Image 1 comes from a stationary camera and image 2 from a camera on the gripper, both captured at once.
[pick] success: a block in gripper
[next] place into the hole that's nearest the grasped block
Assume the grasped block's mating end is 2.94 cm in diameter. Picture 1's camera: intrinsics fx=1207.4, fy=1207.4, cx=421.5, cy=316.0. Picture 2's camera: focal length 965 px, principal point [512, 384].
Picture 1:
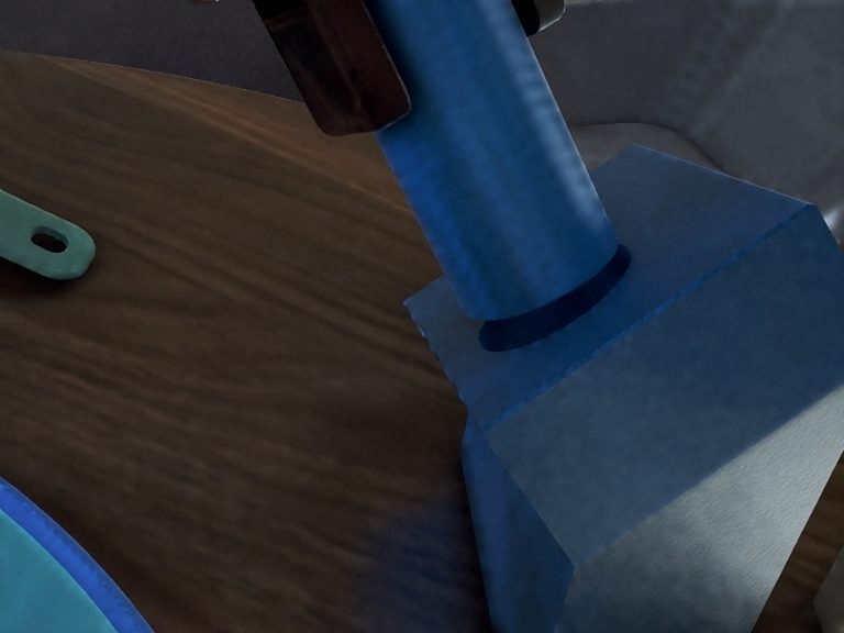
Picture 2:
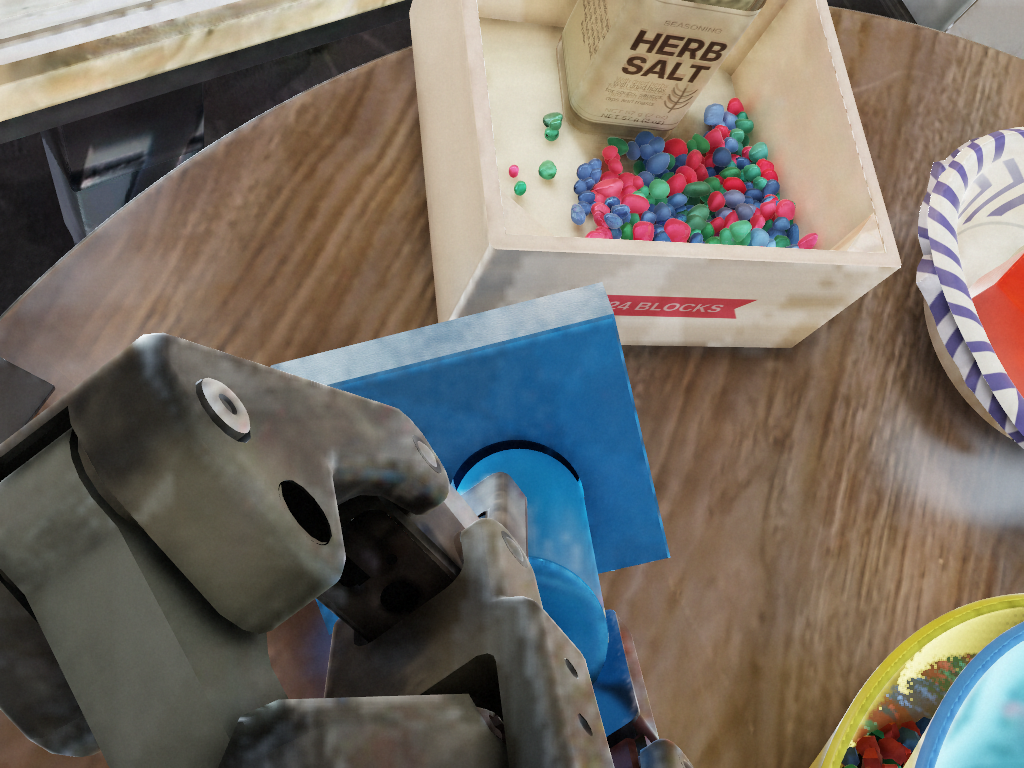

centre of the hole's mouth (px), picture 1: [553, 296]
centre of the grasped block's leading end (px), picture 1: [540, 276]
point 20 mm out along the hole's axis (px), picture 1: [492, 203]
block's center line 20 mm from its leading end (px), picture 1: [491, 175]
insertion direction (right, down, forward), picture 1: [0.55, 0.79, 0.29]
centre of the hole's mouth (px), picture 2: [516, 502]
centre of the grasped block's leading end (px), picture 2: [519, 511]
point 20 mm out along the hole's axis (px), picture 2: [516, 546]
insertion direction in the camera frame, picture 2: [0.00, -0.34, 0.94]
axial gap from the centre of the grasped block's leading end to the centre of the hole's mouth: 4.6 mm
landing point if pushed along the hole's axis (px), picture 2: [519, 502]
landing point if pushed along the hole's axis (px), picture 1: [553, 297]

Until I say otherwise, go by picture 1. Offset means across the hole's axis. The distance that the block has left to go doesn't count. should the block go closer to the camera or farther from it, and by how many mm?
farther from the camera, 0.6 mm

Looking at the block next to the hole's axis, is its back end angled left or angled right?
right

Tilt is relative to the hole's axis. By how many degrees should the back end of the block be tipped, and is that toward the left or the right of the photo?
7°, toward the left.
